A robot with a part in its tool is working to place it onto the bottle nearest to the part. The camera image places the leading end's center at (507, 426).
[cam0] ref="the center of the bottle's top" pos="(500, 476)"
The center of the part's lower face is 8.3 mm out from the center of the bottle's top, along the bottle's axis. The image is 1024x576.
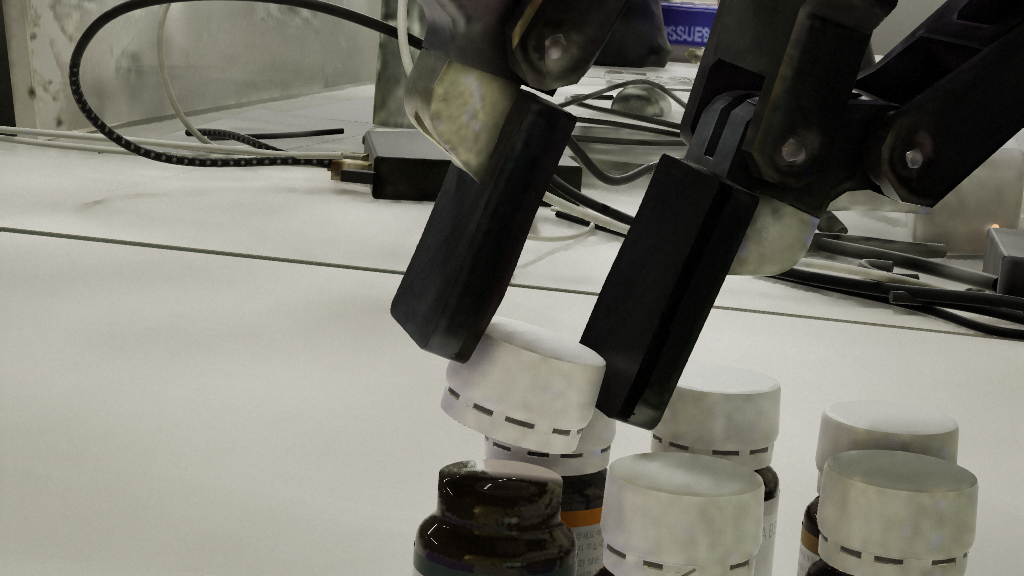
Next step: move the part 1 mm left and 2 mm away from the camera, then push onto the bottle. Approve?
No. Tilt the part's rear end 14° left, pivoting on its leading end. Then make that move, and slide it straight on.
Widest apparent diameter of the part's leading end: 143 px
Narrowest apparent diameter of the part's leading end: 32 px
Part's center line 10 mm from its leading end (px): (529, 361)
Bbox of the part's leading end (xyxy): [440, 399, 575, 454]
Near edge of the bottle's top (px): (499, 495)
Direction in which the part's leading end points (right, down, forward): [-0.31, 0.94, 0.15]
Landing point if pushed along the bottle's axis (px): (504, 481)
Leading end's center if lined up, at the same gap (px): (504, 422)
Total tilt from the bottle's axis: 14°
